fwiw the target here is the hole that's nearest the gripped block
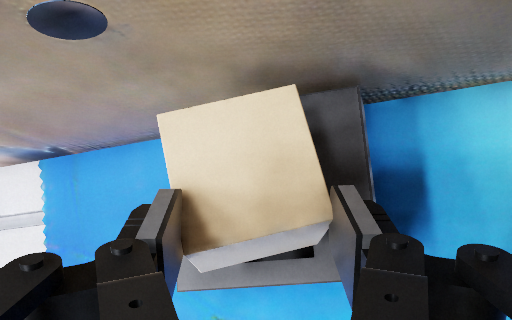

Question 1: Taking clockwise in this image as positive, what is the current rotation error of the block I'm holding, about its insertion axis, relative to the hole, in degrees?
-10°

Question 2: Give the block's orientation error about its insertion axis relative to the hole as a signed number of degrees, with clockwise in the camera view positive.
-10°

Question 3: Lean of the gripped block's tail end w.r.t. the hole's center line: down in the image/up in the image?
up

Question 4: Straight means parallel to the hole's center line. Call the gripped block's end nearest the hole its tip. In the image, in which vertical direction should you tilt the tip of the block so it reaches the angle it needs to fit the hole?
Up

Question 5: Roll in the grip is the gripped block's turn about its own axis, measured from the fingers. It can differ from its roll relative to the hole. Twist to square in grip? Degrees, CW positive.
+13°

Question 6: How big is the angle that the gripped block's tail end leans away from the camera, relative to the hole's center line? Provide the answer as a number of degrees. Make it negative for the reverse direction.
-12

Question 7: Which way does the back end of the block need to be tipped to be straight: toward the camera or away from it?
The back end needs to be tipped away from the camera.

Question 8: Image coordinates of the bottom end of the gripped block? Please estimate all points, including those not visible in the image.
(246, 201)

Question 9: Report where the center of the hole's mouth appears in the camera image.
(252, 203)

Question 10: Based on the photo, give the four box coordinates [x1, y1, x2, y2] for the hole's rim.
[196, 140, 314, 266]

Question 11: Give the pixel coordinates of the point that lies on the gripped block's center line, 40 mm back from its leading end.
(243, 172)

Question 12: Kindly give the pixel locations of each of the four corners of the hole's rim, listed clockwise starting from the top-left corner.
(196, 155), (303, 140), (314, 257), (201, 266)

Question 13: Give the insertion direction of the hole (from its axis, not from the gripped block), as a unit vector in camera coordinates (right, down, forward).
[0.27, 0.18, 0.95]

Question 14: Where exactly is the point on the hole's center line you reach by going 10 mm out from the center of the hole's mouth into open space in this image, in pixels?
(245, 201)

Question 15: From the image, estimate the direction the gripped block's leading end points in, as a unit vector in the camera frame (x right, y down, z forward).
[0.00, 0.33, 0.95]

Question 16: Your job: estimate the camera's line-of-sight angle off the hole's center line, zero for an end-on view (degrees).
17 deg

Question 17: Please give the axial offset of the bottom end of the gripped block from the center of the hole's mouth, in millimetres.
10.1 mm

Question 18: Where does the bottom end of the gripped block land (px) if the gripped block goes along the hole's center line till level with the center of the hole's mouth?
(252, 203)
